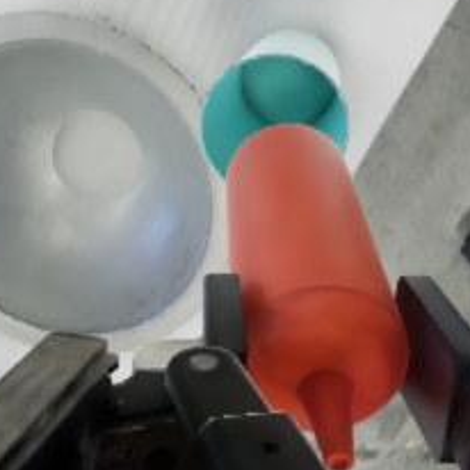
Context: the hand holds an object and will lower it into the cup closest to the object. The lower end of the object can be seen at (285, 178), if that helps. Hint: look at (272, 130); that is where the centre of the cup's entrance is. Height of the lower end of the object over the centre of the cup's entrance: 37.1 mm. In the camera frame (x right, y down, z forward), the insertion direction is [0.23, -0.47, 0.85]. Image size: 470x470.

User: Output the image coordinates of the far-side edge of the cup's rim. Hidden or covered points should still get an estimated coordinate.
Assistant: (254, 195)

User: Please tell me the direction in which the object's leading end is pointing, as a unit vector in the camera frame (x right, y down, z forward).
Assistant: [0.06, -0.55, 0.83]

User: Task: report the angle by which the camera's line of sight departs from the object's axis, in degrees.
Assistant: 26

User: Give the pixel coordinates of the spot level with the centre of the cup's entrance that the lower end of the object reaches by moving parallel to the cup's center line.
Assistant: (295, 139)

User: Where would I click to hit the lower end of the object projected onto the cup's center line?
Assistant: (260, 168)

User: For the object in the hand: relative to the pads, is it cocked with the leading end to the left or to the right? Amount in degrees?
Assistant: 1° right

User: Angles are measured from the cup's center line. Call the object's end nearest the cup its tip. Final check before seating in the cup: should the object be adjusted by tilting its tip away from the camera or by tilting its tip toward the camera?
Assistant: It should be adjusted by tilting its tip 3° away from the camera.

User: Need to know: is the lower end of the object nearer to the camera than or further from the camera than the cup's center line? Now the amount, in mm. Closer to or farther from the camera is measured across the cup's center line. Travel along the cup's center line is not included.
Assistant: 1.1 mm further
